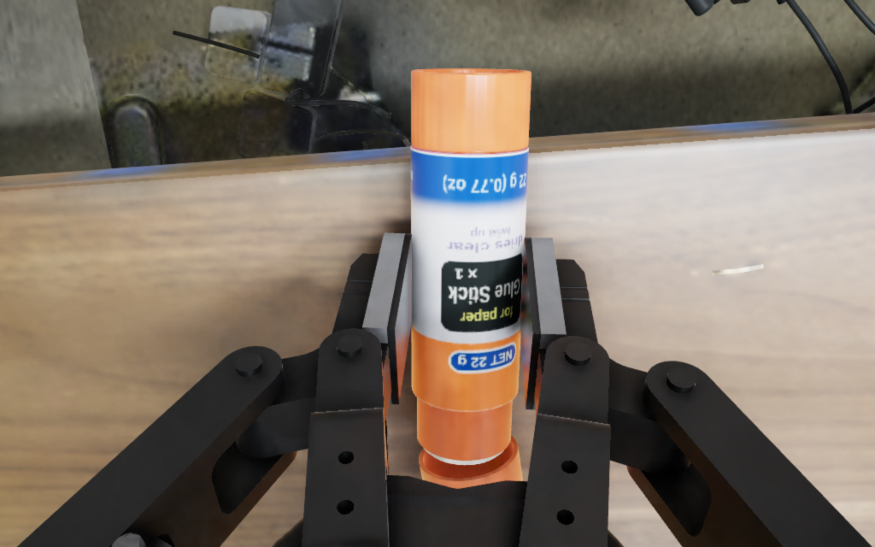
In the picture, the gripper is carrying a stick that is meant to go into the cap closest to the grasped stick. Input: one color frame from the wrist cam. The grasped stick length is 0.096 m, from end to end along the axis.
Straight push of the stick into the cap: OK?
Not yet. Tilt the stick's tail end 9 deg left, pivoting on its leading end. Shift the stick 1 mm right and 4 mm away from the camera. Then slide it straight in.
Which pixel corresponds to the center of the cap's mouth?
(468, 451)
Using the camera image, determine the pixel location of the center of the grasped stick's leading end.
(463, 443)
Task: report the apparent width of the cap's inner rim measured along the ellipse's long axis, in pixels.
92
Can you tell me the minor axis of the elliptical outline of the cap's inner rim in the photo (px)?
49
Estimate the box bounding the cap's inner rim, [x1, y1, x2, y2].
[422, 428, 513, 478]
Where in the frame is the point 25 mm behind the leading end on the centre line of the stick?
(465, 357)
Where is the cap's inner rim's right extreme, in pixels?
(513, 443)
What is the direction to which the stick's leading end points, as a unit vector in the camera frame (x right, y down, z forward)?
[-0.01, 0.95, 0.30]
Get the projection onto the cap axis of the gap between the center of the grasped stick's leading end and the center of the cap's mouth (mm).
5
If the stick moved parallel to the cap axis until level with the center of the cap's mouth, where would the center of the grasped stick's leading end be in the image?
(466, 459)
